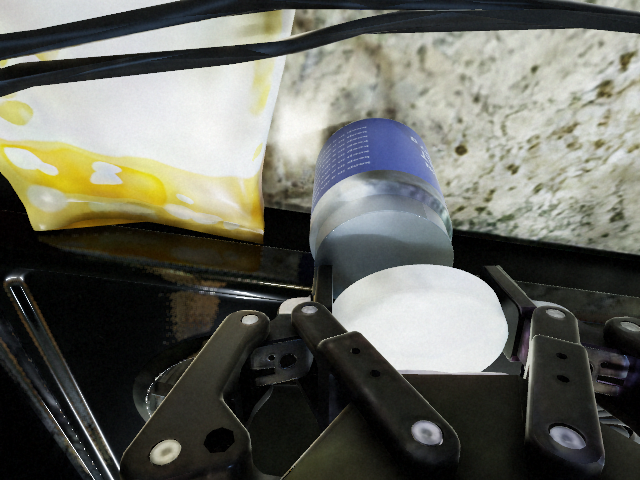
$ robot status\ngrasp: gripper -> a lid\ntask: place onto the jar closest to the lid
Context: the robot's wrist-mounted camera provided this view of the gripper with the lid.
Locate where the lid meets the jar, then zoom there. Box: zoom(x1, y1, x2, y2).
zoom(200, 90, 560, 450)
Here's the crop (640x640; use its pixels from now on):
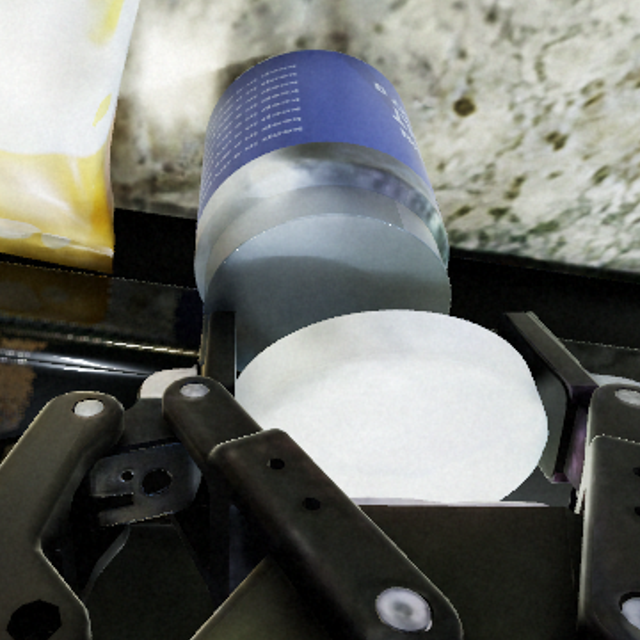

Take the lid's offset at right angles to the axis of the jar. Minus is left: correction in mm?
-7.6 mm

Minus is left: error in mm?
7.6 mm

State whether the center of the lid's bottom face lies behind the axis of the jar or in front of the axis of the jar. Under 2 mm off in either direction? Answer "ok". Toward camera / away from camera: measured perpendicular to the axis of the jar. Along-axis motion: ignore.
behind

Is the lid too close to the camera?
No.
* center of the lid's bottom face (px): (376, 415)
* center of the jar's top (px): (325, 315)
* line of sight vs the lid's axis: 54°
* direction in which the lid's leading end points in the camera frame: [0.03, -0.66, 0.75]
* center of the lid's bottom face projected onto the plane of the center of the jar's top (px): (362, 342)
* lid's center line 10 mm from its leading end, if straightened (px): (383, 454)
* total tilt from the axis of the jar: 1°
